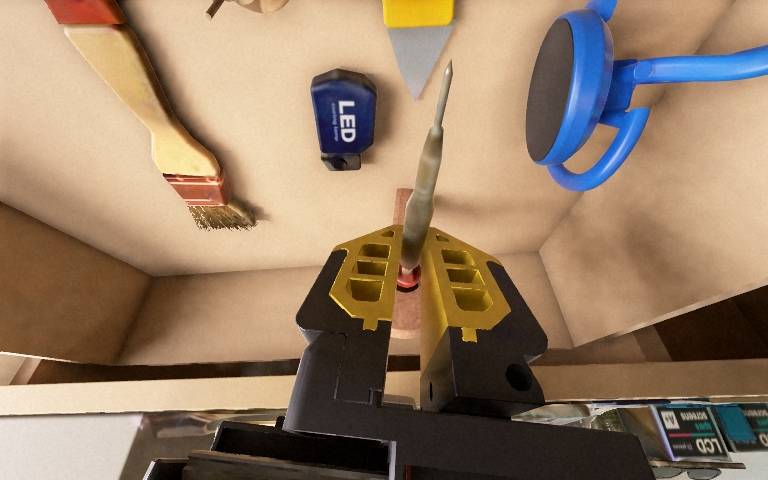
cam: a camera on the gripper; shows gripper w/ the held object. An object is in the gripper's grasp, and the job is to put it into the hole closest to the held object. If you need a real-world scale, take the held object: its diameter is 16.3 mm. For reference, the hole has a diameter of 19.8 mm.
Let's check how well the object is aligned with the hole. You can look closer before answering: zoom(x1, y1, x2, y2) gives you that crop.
zoom(350, 210, 460, 320)
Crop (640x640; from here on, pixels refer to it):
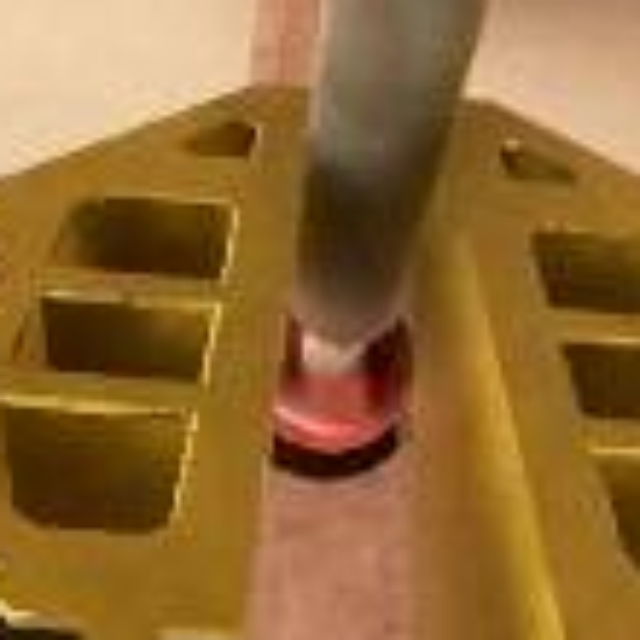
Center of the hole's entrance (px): (321, 390)
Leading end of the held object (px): (327, 376)
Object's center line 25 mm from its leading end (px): (348, 275)
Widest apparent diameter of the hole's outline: 191 px
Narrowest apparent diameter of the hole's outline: 172 px
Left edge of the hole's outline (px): (228, 371)
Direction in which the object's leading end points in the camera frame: [0.00, 0.47, 0.88]
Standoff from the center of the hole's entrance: 4.5 mm
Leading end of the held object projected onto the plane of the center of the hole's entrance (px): (324, 394)

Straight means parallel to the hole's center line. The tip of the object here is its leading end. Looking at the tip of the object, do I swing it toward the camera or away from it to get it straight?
Toward
